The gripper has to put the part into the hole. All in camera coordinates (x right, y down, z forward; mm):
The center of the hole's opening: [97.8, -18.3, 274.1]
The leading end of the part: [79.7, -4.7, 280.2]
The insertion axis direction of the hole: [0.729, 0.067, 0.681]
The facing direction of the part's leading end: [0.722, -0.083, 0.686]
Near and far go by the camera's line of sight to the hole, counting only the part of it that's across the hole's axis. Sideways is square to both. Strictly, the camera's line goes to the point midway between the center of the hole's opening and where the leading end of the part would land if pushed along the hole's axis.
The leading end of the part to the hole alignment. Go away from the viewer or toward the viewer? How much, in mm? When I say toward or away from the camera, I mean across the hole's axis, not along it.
toward, 13.7 mm

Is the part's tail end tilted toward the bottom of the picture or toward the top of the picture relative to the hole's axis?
down

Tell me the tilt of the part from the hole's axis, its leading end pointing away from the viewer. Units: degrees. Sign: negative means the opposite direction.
2

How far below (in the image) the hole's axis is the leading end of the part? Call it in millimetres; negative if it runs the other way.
17.3
